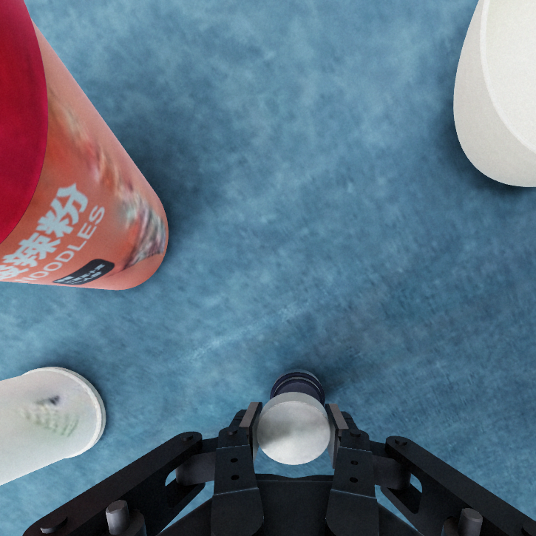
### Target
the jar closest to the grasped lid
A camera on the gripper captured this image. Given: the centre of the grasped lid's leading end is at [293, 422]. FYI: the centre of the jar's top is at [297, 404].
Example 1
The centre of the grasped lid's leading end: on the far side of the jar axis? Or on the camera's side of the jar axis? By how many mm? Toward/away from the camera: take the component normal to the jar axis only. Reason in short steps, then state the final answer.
Leading end at [293, 422], jar at [297, 404]
Gap along the axis ≈ 23.3 mm
Pushed straight on, it lands at [293, 410]
Its miss has a component of 5.5 px away from the camera
Scale that way ≈ 1.43 px/mm
Offset = 5.5 / 1.43 = 3.8 mm
=> Far side, 3.8 mm
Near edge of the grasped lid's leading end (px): [292, 391]
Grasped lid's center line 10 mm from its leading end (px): [293, 432]
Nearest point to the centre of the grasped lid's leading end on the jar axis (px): [298, 416]
